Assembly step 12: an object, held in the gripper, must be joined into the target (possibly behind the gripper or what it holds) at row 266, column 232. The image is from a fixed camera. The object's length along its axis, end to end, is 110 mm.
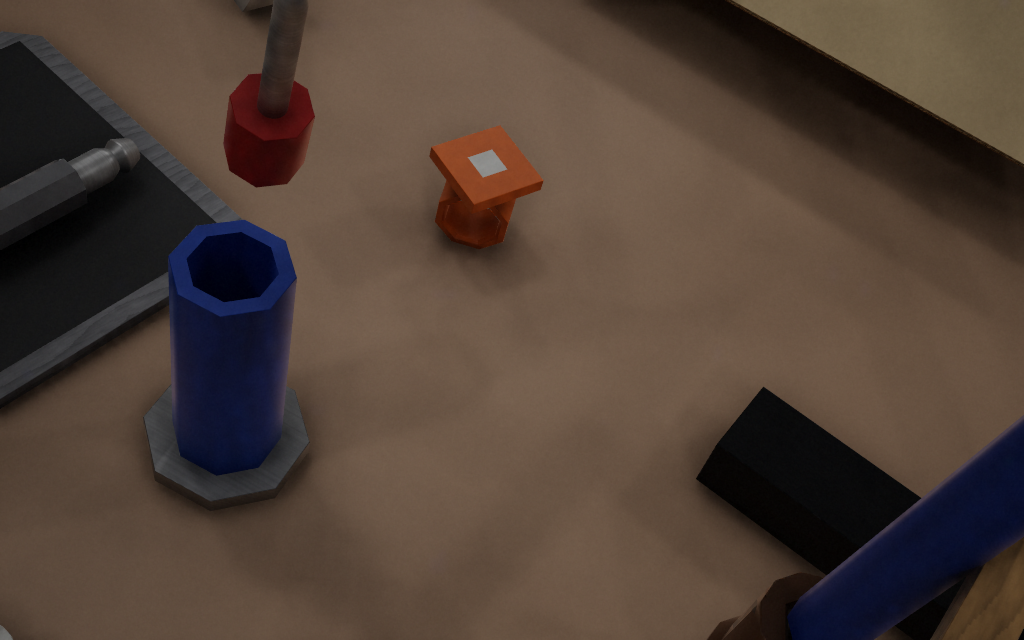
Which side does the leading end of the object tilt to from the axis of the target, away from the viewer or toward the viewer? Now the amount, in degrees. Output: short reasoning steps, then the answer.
If it were straight, the object would be seen about 44° from end-on
It's seen about 32° from end-on
Its upper end leans 44 - 32 = 12° toward the viewer, so its leading end points away from the viewer
Answer: Away, 12°
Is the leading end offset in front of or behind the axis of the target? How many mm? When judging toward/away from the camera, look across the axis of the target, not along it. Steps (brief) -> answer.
Leading end at (263, 154), target at (232, 266)
Gap along the axis ≈ 30.5 mm
Pushed straight in, it lands at (258, 235)
Its miss has a component of 32.0 px away from the viewer
Scale that way ≈ 3.02 px/mm
Offset = 32.0 / 3.02 = 10.6 mm
Answer: Behind, 10.6 mm
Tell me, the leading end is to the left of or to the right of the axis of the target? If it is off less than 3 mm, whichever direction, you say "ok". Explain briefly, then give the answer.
Leading end at (263, 154), target at (232, 266)
Gap along the axis ≈ 30.5 mm
Pushed straight in, it lands at (258, 235)
Its miss has a component of 24.7 px to the right
Scale that way ≈ 4.0 px/mm
Offset = 24.7 / 4.0 = 6.2 mm
Answer: Right
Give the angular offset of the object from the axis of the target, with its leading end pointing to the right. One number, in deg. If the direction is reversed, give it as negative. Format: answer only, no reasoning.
-3
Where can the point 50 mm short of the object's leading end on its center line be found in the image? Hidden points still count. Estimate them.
(286, 27)
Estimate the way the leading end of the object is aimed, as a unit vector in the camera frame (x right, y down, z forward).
[-0.26, 0.41, 0.87]
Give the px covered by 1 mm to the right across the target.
4.0
